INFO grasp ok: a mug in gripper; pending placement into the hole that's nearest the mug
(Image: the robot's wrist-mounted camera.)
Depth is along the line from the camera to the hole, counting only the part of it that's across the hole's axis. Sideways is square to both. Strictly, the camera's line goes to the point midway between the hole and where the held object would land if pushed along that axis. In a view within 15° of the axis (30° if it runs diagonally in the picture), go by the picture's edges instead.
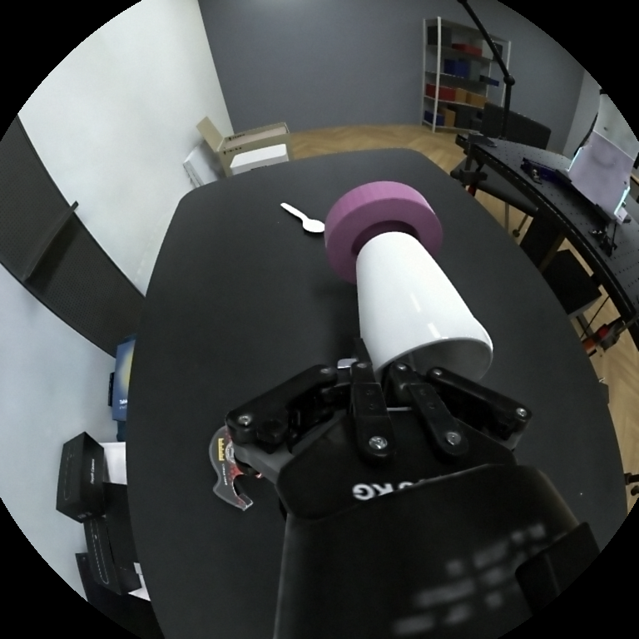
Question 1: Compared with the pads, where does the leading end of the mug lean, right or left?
left

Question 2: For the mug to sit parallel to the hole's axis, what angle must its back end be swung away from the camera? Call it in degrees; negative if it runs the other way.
12

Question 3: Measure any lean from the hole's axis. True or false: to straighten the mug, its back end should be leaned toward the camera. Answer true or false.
false

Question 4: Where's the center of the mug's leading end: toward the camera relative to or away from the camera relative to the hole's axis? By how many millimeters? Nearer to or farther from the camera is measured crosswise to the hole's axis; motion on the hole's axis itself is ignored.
10.3 mm toward
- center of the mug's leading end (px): (390, 263)
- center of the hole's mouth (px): (386, 249)
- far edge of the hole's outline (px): (394, 271)
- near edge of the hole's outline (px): (377, 222)
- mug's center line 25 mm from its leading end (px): (397, 278)
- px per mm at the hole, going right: 0.9
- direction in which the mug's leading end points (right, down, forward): [-0.01, -0.72, 0.69]
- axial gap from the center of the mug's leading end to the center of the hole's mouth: 29.4 mm
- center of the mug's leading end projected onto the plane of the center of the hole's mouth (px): (384, 243)
